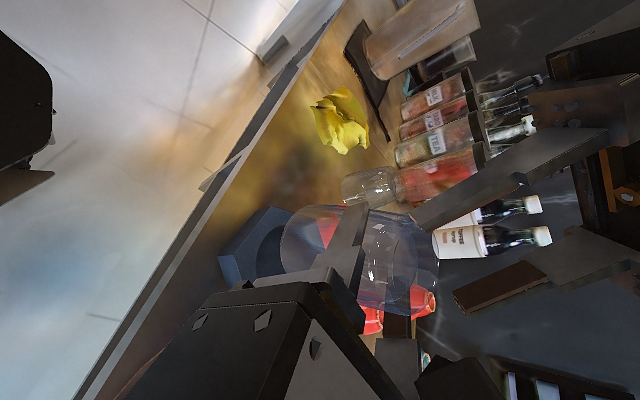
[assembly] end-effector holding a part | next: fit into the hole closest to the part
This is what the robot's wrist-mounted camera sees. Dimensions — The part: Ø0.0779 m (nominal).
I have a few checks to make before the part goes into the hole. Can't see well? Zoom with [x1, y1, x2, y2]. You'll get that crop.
[190, 120, 470, 400]
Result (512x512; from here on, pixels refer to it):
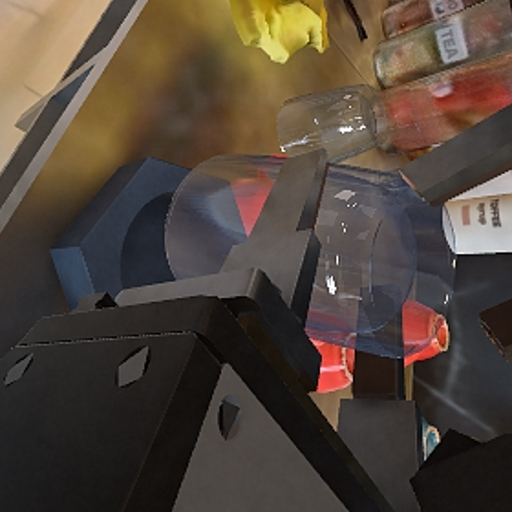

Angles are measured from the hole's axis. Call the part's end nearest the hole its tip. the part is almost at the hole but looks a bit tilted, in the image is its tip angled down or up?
its tip is angled up.

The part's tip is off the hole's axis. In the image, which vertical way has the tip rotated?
Up

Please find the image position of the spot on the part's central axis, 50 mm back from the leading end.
(297, 241)

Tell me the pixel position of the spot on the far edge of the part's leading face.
(283, 227)

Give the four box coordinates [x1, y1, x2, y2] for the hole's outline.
[120, 190, 234, 337]

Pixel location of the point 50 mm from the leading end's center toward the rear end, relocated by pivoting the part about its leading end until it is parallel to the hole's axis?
(307, 219)

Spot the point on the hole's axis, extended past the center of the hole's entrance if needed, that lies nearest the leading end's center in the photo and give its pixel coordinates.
(226, 259)

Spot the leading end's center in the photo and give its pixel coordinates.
(230, 227)

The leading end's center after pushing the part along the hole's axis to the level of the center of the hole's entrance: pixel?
(188, 232)

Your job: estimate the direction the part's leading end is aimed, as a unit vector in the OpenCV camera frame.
[-0.60, 0.04, 0.80]

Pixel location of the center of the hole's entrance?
(184, 260)

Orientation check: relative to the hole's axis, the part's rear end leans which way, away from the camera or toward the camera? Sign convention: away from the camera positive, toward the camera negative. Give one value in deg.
-8

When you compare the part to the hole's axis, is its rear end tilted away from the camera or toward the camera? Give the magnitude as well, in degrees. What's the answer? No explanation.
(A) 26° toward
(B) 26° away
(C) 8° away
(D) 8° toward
D

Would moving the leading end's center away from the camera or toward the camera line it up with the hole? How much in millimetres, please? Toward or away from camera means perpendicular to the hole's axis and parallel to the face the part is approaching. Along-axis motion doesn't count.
toward, 4.0 mm

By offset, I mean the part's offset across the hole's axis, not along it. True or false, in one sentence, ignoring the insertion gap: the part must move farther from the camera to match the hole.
False, it must not move farther from the camera.

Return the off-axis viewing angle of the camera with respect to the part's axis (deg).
36°

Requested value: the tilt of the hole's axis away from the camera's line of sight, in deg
37°
